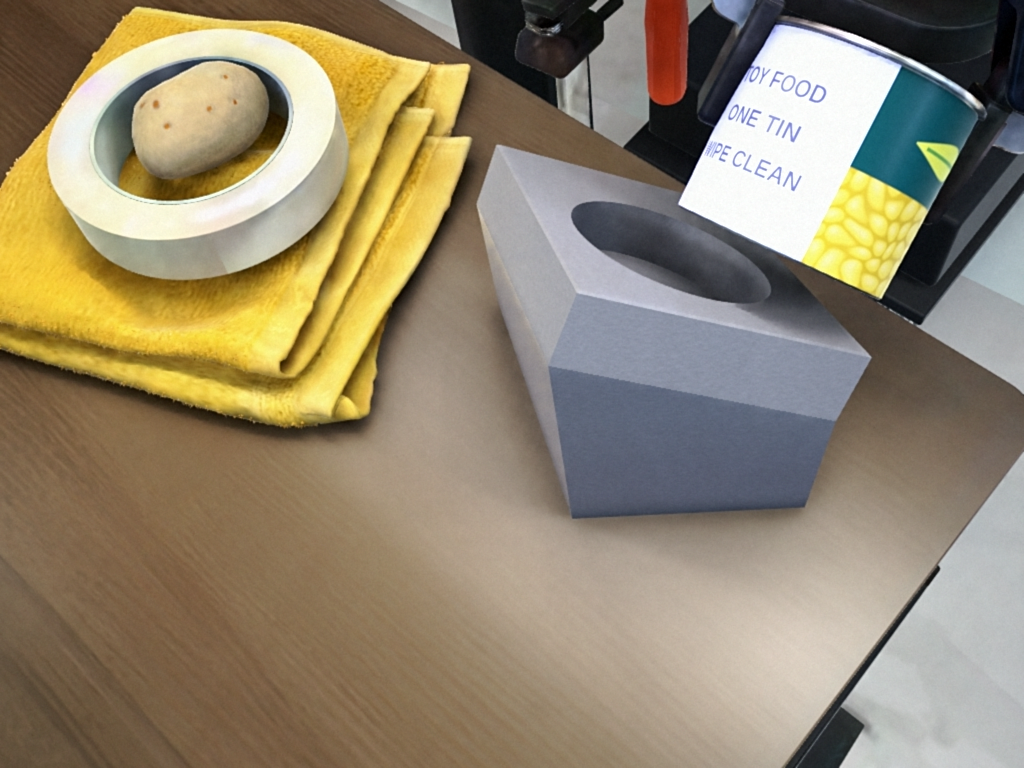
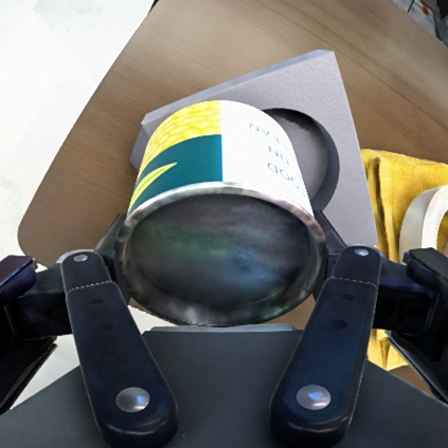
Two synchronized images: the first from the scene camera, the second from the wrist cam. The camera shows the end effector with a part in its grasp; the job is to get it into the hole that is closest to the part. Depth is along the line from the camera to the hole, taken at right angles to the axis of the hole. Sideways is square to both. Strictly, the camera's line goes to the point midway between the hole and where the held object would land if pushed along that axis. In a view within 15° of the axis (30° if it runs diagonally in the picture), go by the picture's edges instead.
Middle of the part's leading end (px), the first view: (776,252)
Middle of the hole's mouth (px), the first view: (671,249)
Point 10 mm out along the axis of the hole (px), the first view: (684,219)
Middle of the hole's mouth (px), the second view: (275,175)
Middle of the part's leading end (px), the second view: (219,169)
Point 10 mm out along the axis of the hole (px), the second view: (280,183)
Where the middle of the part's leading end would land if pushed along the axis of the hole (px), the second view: (217,160)
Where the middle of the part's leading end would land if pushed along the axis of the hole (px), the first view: (758,291)
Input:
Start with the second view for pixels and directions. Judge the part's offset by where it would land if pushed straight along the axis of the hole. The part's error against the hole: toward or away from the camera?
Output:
Toward
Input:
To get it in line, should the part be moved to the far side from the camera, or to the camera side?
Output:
To the far side from the camera, 18.8 mm.
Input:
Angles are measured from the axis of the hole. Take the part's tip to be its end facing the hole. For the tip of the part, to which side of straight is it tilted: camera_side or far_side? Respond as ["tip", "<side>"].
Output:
["tip", "camera_side"]
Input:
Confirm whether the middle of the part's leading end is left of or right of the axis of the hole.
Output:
Left
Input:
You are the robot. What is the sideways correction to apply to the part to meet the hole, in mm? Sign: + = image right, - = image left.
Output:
+21.5 mm
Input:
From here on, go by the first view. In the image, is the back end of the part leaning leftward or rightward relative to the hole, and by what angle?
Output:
Rightward, 2°
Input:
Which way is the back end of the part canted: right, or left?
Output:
It's canted right.
